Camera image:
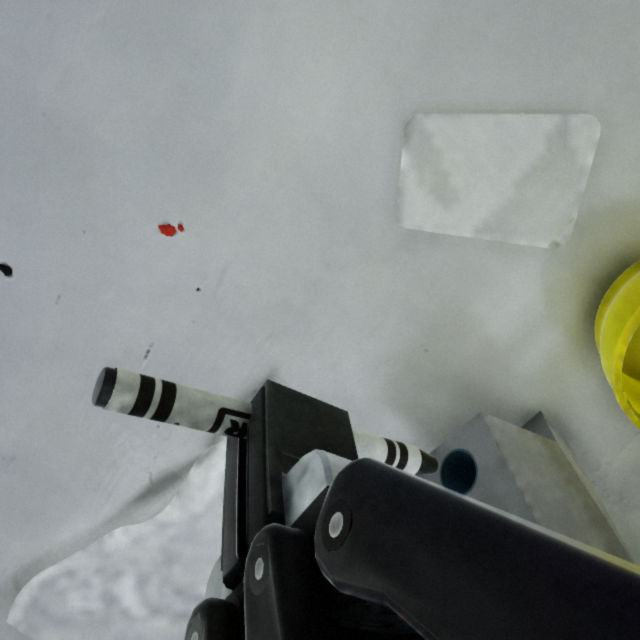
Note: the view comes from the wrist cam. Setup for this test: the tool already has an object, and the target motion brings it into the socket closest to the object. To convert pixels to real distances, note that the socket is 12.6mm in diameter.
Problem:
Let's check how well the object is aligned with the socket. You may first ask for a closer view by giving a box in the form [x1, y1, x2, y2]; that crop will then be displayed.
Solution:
[320, 390, 550, 620]
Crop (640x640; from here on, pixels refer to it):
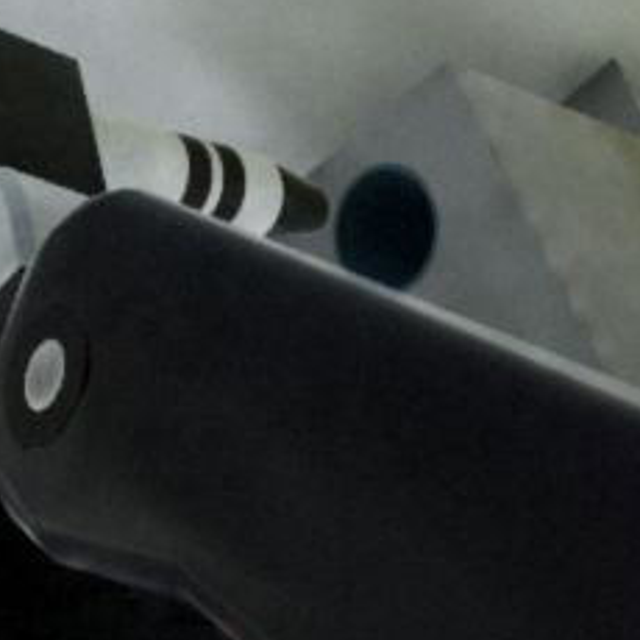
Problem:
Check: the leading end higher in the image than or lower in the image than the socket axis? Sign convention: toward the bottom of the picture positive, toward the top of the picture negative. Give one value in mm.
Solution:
0.1
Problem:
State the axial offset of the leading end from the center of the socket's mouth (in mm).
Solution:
14.0
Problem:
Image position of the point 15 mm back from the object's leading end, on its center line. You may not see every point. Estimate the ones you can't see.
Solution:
(203, 184)
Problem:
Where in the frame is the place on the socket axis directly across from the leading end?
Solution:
(291, 202)
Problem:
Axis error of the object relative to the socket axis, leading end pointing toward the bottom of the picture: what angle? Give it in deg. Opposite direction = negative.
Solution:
-2
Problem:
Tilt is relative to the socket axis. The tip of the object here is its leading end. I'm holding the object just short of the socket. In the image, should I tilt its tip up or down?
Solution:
Down
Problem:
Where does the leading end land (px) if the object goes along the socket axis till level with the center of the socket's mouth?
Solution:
(409, 238)
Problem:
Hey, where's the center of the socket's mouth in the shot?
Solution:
(384, 229)
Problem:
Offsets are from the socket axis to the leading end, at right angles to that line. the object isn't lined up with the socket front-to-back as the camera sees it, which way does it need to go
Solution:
back, away from the camera
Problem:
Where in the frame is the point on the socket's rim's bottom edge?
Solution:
(370, 290)
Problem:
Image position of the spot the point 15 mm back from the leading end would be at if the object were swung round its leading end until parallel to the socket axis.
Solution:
(204, 178)
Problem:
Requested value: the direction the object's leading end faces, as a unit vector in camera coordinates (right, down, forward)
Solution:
[0.80, 0.31, 0.51]
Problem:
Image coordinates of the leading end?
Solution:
(315, 211)
